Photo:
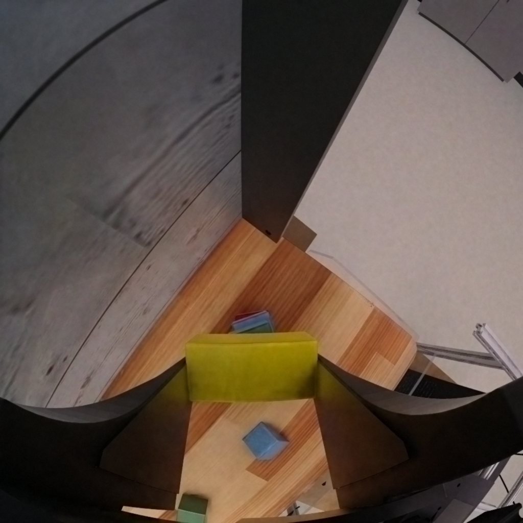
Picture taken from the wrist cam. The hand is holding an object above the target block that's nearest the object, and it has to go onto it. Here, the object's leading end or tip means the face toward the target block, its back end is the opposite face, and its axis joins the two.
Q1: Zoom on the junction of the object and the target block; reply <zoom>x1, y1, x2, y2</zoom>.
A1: <zoom>160, 260, 330, 430</zoom>
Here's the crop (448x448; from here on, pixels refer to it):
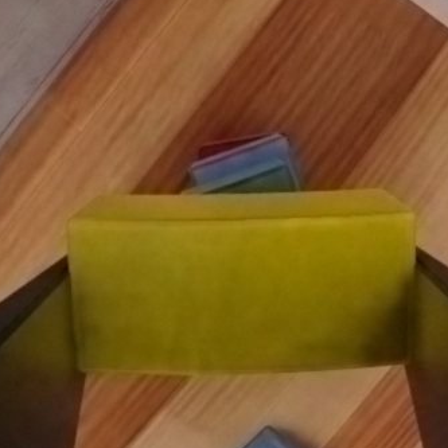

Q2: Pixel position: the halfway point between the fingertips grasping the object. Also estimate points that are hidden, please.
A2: (238,261)

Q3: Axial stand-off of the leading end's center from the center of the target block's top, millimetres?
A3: Can't tell exactly from nearly end-on: about 18 to 36 mm. A side view would settle it.

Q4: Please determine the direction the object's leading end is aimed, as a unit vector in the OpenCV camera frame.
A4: [-0.04, 0.11, 0.99]

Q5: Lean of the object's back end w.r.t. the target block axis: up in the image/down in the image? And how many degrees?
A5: 3° down

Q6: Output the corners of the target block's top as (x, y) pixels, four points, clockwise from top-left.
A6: (173,204), (287,164), (327,273), (215,314)

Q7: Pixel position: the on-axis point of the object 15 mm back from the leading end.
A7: (242,279)

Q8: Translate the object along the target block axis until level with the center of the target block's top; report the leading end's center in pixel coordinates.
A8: (239,242)

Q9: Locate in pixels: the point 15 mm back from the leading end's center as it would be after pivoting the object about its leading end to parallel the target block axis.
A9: (244,275)

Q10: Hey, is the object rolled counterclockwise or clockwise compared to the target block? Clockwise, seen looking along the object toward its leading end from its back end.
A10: Clockwise

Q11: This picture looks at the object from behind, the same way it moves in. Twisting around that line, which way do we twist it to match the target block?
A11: Counterclockwise.

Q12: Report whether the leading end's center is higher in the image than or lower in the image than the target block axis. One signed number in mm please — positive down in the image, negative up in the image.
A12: 0.5

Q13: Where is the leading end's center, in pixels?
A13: (242,259)
